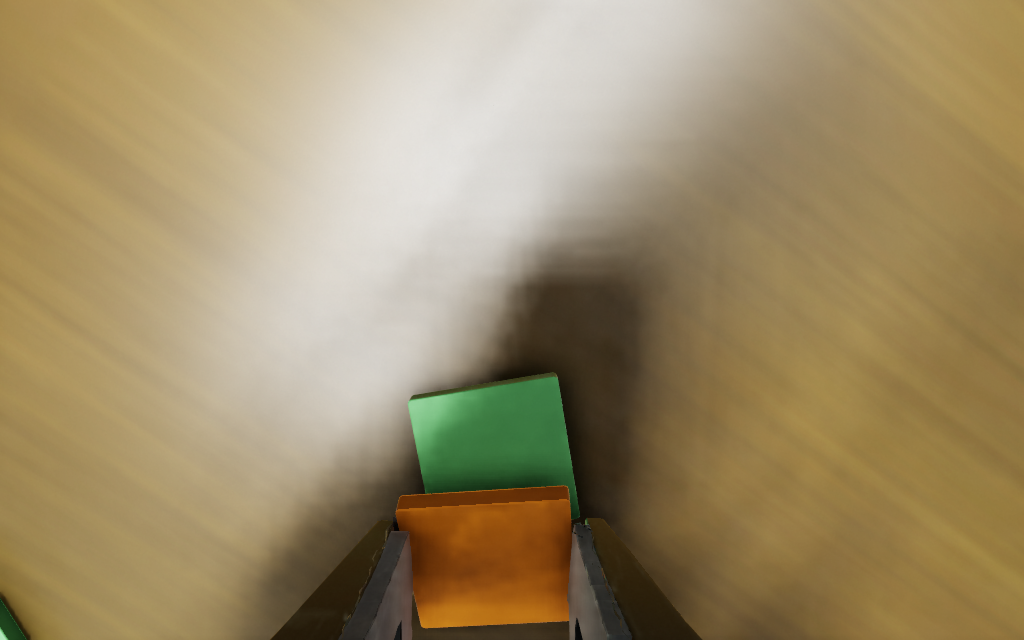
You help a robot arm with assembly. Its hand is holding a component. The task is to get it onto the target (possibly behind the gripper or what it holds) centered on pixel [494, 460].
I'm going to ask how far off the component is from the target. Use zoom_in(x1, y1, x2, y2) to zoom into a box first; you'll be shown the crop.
zoom_in(250, 180, 710, 640)
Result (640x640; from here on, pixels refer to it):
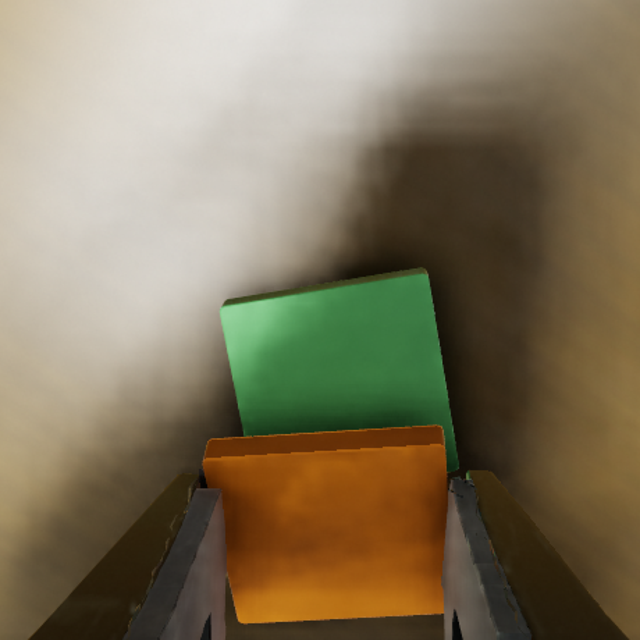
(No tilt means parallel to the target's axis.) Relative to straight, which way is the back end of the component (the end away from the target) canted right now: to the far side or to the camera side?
Far side
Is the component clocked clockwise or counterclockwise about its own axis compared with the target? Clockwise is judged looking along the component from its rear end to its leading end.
Clockwise
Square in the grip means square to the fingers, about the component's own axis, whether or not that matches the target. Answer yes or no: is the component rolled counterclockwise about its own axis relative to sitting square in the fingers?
Yes
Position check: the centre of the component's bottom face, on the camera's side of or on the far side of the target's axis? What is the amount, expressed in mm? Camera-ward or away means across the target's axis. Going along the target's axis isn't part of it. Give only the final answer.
Far side, 11.1 mm
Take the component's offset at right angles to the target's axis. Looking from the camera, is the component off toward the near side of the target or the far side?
Far side
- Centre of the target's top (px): x=340, y=390
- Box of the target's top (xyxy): [217, 272, 460, 503]
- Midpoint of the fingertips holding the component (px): x=335, y=518
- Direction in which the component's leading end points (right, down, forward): [0.01, -0.45, 0.89]
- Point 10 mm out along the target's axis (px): x=337, y=425
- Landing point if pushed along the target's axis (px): x=338, y=478
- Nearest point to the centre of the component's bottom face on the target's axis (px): x=338, y=421
